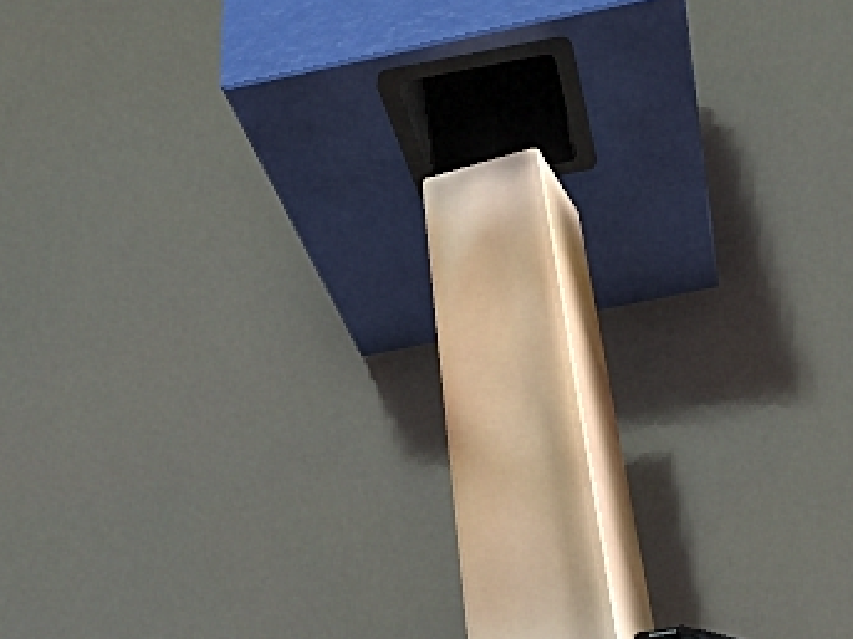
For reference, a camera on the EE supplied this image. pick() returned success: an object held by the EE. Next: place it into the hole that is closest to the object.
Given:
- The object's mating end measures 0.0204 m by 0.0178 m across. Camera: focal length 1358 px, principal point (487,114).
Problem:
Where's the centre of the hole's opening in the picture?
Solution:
(491,122)
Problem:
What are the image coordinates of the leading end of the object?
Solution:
(501,192)
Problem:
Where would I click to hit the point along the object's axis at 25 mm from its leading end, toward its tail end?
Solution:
(522,348)
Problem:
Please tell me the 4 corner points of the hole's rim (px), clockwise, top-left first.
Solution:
(396,83), (553,50), (578,159), (435,188)
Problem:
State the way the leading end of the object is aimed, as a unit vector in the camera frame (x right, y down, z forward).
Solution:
[-0.11, -0.80, 0.59]
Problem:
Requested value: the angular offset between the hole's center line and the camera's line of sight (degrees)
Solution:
49
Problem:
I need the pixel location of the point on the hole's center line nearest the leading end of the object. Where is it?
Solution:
(501,196)
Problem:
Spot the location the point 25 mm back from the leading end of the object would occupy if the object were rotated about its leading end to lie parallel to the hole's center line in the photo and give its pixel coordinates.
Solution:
(521,340)
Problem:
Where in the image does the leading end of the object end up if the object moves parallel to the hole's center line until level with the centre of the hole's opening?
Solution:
(490,119)
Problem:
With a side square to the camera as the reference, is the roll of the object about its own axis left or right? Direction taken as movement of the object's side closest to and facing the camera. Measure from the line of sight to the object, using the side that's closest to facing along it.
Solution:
Left
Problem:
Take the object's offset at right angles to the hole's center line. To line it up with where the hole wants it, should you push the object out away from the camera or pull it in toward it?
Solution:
Push out
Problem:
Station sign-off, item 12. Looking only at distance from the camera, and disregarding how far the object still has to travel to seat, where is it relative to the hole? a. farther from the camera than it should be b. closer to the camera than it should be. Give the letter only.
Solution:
b
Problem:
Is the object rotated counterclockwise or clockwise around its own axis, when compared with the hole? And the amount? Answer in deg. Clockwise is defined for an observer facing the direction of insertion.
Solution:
10° counterclockwise
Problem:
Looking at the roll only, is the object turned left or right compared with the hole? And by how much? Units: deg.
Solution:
10° left
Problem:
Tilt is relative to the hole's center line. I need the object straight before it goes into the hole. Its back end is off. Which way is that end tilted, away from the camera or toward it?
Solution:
Away from the camera.
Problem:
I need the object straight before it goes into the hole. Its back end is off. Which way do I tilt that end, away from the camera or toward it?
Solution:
Toward the camera.
